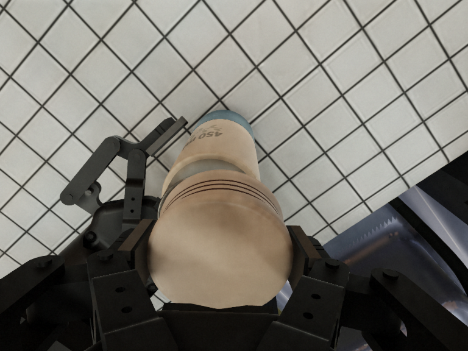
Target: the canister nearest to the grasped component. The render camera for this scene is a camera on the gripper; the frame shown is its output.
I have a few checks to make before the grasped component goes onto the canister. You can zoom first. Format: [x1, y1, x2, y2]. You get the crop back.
[80, 81, 350, 351]
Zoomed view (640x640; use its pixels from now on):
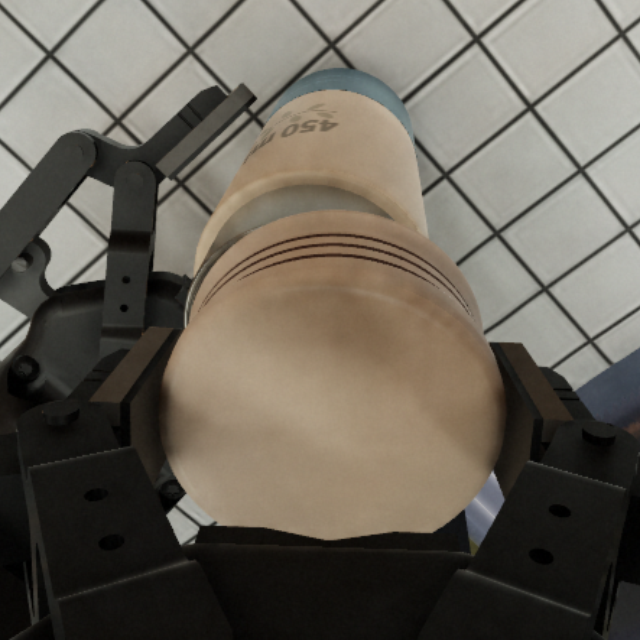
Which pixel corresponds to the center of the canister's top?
(304, 333)
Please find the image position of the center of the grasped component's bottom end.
(336, 344)
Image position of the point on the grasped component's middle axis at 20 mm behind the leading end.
(334, 399)
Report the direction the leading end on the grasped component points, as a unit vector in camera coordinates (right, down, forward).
[-0.02, -0.38, 0.92]
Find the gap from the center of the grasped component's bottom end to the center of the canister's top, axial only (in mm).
8.3 mm
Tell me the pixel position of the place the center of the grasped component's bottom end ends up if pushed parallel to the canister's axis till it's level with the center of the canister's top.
(338, 325)
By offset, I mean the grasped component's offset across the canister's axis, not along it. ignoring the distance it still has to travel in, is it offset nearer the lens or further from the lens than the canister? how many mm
nearer the lens, 3.4 mm
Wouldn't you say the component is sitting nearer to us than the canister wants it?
Yes
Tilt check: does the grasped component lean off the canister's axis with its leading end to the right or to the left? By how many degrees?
Left, 2.0°
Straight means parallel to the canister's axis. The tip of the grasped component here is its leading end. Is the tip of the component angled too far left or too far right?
Too far left
